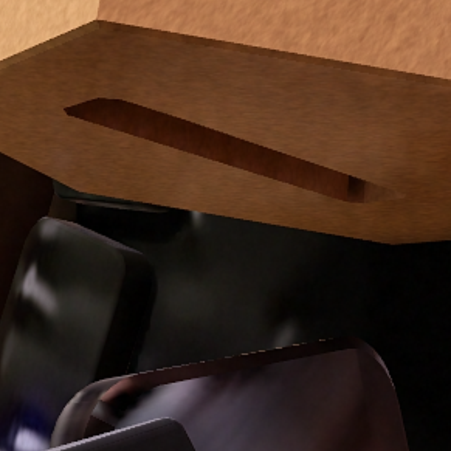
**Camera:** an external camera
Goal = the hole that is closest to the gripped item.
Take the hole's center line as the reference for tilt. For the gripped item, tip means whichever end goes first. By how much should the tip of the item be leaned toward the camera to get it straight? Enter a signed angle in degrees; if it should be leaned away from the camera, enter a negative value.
-3°
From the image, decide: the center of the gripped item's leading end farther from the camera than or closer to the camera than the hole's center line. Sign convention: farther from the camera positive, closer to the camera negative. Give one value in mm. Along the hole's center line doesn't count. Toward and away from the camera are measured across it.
0
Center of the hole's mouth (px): x=251, y=158
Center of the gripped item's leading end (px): x=231, y=355
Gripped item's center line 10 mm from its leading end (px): x=243, y=424
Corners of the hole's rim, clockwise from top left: x=54, y=111, x=109, y=93, x=414, y=197, x=353, y=204
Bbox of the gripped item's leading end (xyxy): [81, 332, 356, 383]
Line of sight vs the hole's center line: 75°
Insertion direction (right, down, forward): [0.10, -0.95, 0.29]
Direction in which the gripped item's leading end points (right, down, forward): [-0.18, -0.96, 0.22]
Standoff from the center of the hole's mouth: 31 mm
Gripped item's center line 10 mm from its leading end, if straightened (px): x=224, y=425
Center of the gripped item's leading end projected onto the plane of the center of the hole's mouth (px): x=252, y=158
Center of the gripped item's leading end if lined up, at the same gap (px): x=230, y=355
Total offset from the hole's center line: 0 mm
